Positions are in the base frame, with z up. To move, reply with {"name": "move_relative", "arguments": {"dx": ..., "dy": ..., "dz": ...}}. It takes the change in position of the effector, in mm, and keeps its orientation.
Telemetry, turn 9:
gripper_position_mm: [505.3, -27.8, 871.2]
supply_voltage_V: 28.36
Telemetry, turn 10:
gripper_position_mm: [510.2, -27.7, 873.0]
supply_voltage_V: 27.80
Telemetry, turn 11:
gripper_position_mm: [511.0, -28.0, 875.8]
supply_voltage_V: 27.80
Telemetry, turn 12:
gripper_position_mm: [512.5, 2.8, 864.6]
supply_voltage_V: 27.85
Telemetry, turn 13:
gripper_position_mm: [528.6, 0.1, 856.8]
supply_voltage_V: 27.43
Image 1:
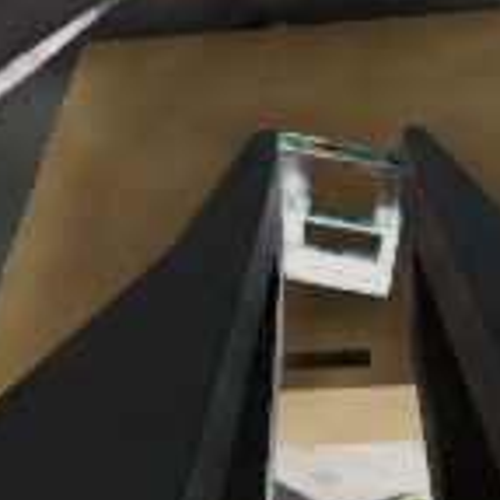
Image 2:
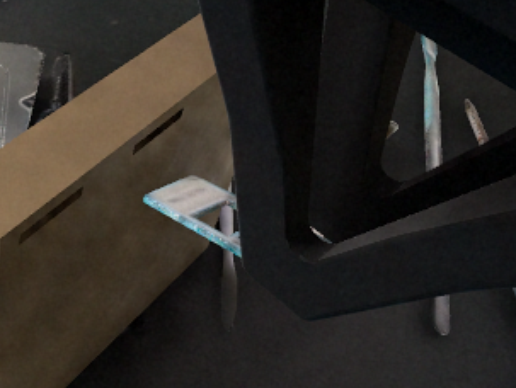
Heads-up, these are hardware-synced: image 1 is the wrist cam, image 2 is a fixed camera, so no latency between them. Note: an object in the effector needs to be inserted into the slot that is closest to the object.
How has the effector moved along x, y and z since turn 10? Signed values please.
[18.4, 27.8, -16.2]
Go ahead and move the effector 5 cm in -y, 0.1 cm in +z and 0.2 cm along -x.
{"name": "move_relative", "arguments": {"dx": -2.0, "dy": -50.0, "dz": 1.0}}
